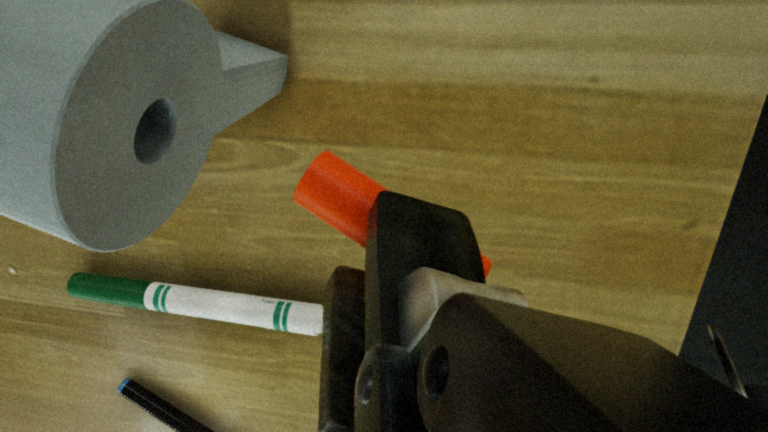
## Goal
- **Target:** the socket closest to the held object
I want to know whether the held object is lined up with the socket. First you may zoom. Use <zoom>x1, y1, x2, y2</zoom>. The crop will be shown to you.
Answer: <zoom>30, 0, 400, 370</zoom>
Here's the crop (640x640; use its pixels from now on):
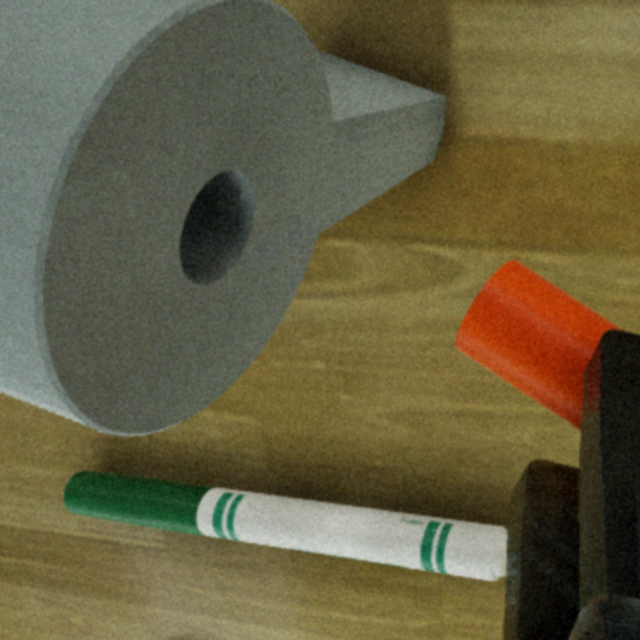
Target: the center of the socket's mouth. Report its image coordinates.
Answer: (219, 228)
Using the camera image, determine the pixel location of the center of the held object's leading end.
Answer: (485, 303)
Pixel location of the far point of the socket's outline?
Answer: (248, 238)
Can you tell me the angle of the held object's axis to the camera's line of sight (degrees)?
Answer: 77°
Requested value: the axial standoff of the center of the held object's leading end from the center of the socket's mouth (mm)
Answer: 40 mm
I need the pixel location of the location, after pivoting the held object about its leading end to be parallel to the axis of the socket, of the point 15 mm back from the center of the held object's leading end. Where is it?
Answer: (588, 342)
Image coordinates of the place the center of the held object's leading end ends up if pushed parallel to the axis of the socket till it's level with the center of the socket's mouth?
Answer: (218, 202)
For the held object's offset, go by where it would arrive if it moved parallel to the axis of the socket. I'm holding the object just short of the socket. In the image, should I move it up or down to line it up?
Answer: down
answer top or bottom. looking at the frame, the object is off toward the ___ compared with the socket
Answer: top
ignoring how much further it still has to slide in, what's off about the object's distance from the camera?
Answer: it's too close
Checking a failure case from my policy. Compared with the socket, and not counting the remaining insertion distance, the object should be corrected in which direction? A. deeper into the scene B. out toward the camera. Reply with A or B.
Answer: A
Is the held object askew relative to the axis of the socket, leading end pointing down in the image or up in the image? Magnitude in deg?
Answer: Up, 13°
